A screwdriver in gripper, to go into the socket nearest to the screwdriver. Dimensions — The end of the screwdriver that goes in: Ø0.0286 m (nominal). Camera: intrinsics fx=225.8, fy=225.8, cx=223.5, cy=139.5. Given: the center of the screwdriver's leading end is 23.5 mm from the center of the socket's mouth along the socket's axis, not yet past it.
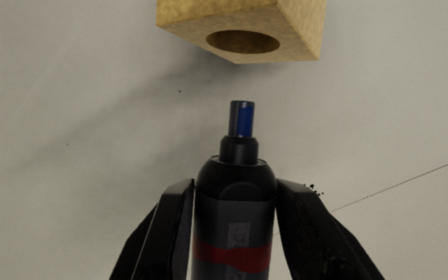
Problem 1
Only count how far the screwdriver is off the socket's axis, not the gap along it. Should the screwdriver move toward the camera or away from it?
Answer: away
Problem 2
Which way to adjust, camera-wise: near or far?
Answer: Far.
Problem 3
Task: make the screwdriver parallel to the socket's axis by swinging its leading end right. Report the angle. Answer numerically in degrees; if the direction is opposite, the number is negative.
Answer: 1
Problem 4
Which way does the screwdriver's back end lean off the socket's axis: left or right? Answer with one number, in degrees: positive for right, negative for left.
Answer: 1
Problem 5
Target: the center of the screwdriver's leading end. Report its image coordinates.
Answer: (242, 101)
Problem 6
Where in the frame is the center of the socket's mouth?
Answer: (242, 43)
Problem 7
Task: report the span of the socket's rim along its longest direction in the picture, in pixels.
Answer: 75 px
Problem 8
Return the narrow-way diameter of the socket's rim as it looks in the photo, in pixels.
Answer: 23 px
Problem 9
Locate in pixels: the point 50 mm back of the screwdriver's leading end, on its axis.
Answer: (233, 216)
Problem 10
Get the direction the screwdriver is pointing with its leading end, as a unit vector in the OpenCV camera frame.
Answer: [0.07, -0.99, -0.12]
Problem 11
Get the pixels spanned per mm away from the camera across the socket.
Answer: 0.7
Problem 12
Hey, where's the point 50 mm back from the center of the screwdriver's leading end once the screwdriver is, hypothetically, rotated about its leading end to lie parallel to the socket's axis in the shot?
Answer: (231, 216)
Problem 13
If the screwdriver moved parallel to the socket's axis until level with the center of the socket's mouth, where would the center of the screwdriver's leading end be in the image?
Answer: (248, 42)
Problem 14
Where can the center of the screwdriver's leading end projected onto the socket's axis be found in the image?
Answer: (237, 101)
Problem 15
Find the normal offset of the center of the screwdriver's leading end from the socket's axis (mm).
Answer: 3.4 mm
